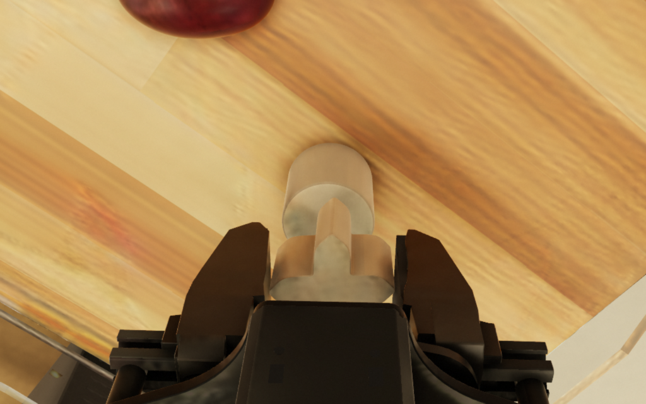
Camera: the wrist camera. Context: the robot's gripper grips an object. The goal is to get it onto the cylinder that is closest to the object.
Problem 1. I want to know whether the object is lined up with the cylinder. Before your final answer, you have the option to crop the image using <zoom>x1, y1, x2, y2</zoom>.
<zoom>240, 140, 420, 320</zoom>
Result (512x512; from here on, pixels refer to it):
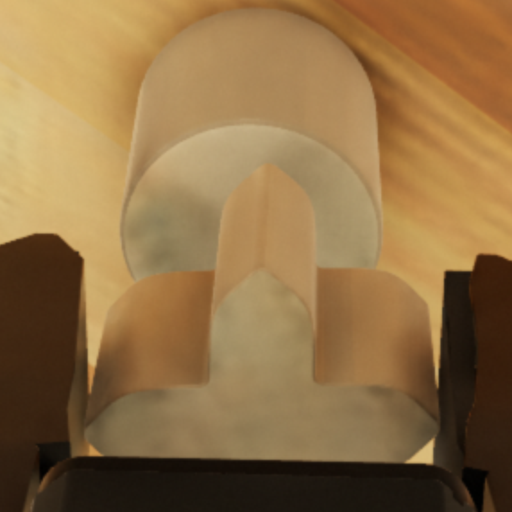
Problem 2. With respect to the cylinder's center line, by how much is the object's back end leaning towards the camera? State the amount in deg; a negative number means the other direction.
5
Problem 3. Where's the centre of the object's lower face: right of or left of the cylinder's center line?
right
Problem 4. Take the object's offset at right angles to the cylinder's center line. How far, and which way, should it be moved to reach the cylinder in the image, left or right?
2 mm left
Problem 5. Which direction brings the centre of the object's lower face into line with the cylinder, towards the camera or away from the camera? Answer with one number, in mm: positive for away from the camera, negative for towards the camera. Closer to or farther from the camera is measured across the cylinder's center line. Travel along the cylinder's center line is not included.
-1
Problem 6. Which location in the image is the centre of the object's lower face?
(266, 310)
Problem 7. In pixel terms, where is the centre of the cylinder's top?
(250, 238)
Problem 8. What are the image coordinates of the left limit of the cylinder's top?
(117, 233)
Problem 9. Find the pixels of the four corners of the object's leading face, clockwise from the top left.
(99, 314), (268, 155), (435, 307), (265, 456)
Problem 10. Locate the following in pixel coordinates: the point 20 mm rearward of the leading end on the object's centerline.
(261, 407)
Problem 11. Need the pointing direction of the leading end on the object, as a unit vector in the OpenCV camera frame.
[0.04, -0.40, 0.92]
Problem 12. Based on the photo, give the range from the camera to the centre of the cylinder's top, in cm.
23.3 cm
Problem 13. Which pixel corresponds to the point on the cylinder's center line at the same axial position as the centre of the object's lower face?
(247, 305)
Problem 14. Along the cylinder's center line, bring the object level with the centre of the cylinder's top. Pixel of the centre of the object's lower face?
(269, 243)
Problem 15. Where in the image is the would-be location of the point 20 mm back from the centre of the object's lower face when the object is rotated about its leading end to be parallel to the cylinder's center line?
(263, 423)
